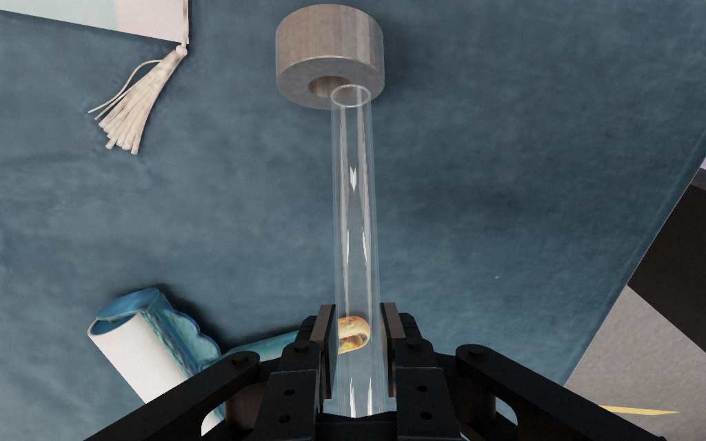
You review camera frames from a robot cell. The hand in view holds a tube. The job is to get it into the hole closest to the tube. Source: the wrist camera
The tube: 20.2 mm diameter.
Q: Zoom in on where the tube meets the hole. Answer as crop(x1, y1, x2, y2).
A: crop(240, 60, 450, 270)
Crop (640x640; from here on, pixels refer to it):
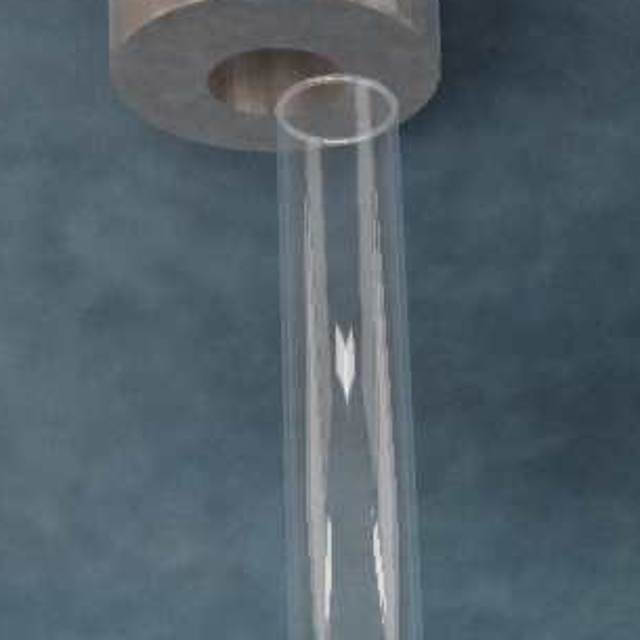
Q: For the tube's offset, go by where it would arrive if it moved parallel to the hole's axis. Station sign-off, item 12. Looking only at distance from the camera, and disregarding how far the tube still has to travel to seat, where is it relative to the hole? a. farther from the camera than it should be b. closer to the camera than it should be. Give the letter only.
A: b
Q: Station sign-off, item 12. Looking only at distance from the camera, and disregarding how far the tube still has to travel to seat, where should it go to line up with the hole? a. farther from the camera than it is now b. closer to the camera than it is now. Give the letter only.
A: a
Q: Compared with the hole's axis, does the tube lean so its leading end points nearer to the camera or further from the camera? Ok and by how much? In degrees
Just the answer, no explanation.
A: 6 degrees further
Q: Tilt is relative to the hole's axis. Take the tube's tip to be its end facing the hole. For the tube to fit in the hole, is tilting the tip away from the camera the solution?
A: No
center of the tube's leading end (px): (336, 108)
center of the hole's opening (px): (277, 84)
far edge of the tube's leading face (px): (336, 140)
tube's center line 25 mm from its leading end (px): (341, 249)
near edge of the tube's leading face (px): (337, 72)
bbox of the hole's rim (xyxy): [207, 48, 346, 116]
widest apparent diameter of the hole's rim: 140 px
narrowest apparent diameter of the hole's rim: 68 px
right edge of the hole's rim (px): (346, 83)
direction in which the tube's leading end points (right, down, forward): [-0.03, -0.98, 0.19]
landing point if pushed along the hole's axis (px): (335, 77)
